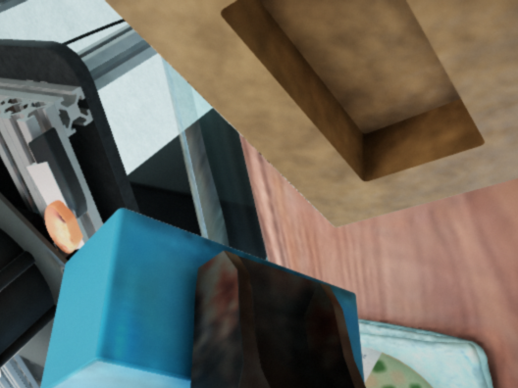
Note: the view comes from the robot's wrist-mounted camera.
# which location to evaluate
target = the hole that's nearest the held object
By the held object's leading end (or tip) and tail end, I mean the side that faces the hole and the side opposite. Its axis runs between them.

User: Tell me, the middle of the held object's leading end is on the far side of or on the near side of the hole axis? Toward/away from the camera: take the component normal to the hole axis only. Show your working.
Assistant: Leading end at (215, 278), hole at (363, 83)
Gap along the axis ≈ 38.1 mm
Pushed straight in, it lands at (235, 151)
Its miss has a component of 75.3 px to the far side
Scale that way ≈ 2.91 px/mm
Offset = 75.3 / 2.91 = 25.9 mm
Final answer: far side

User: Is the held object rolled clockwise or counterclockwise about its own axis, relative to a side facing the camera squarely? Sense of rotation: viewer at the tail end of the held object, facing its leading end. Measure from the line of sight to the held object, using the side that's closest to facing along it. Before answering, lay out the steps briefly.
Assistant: Across its leading end, its midline runs from (89, 237) to (315, 312)
Square to the camera, that would run from (81, 272) to (349, 284)
So it's rolled about 33° clockwise
Final answer: clockwise

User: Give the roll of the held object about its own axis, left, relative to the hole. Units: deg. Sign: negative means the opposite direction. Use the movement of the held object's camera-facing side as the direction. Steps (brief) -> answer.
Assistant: Across its leading end, its midline runs from (89, 237) to (315, 312)
Matched to the hole, that would run from (114, 220) to (288, 321)
So it's rolled about 17° left
Final answer: 17

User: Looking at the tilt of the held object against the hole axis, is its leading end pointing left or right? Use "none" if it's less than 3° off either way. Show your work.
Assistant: Leading end at (215, 278)
10 mm back along its center line: (213, 319)
If it were straight, that would be at (208, 319)
The difference has a component of 4.5 px right
At about 4.51 px/mm, that's 4.5 / 4.51 = 1.0 mm
Its tail end leans asin(1.0 / 10) = 6° that way, so its leading end points left
Final answer: left

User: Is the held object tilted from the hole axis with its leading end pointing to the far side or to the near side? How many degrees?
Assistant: near side, 1°

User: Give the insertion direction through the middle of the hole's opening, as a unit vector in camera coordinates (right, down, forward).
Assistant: [0.14, -0.85, 0.52]

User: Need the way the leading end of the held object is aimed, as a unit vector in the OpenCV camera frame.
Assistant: [0.04, -0.86, 0.51]
